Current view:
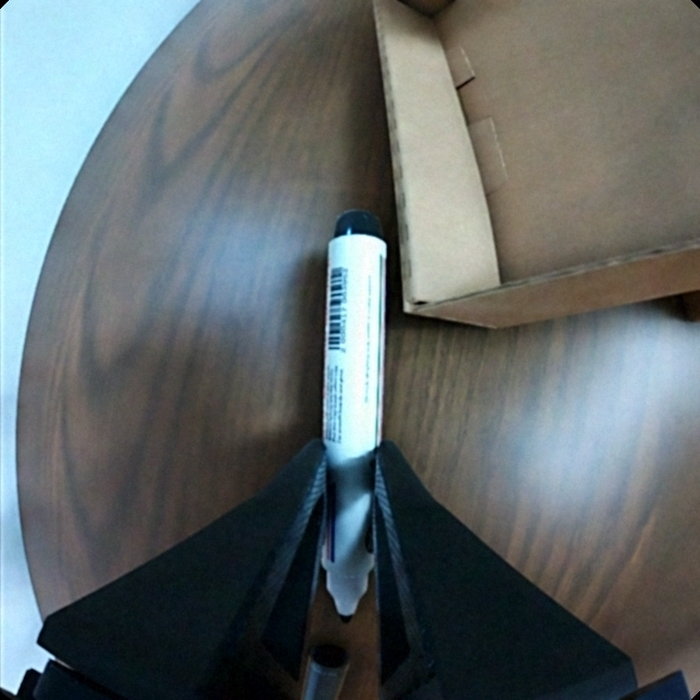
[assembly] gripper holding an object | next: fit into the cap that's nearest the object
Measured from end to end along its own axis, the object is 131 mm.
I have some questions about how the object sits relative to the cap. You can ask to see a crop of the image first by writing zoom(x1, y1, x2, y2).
zoom(250, 510, 440, 700)
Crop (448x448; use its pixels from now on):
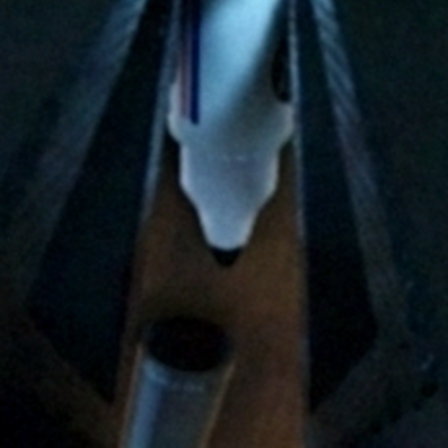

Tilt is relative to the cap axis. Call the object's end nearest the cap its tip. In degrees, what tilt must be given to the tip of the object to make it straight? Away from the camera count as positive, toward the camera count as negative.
-6.6°

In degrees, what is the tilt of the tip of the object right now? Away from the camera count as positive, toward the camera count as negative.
+6.6°

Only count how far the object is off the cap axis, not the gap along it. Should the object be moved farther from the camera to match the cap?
Yes

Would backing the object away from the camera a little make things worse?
No

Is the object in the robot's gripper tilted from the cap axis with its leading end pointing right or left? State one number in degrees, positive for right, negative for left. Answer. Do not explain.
7.8

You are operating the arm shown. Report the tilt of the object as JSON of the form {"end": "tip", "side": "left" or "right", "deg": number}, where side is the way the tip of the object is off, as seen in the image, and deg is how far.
{"end": "tip", "side": "right", "deg": 7.8}

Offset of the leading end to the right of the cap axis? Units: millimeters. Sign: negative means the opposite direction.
2.5

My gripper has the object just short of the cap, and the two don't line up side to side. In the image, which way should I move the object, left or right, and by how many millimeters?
Left, 2.5 mm

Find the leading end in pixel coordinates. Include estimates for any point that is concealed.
x=225, y=265

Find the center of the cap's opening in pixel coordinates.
x=188, y=343

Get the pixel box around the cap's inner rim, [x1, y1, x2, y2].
[146, 317, 230, 371]

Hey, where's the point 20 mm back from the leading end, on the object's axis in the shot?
x=229, y=167

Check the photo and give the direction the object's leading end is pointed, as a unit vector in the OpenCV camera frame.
[-0.03, 1.00, -0.03]

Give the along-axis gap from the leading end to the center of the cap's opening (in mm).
21.7

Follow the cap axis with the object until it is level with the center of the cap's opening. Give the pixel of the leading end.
x=201, y=357

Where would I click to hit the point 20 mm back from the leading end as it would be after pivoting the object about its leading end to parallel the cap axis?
x=251, y=161
